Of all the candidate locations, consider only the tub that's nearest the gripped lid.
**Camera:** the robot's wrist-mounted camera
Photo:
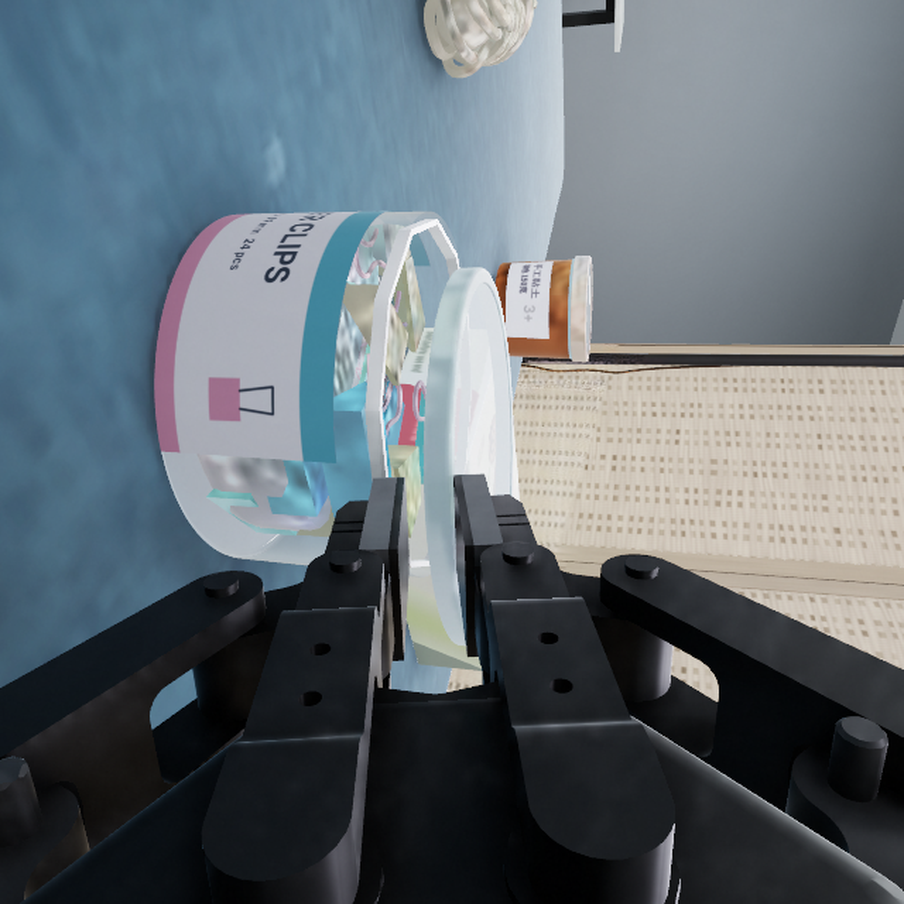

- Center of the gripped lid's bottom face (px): [468, 456]
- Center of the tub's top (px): [436, 400]
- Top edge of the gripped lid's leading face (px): [468, 272]
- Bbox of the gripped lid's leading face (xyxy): [423, 268, 496, 643]
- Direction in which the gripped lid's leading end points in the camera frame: [-0.98, 0.00, 0.21]
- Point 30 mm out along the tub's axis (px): [545, 403]
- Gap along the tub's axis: 9 mm
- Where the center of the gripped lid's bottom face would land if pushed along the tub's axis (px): [438, 455]
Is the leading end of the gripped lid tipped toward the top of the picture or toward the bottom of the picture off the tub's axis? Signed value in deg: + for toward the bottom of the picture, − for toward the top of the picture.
2
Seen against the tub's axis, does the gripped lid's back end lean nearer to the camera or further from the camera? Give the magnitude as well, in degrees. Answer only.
1° further
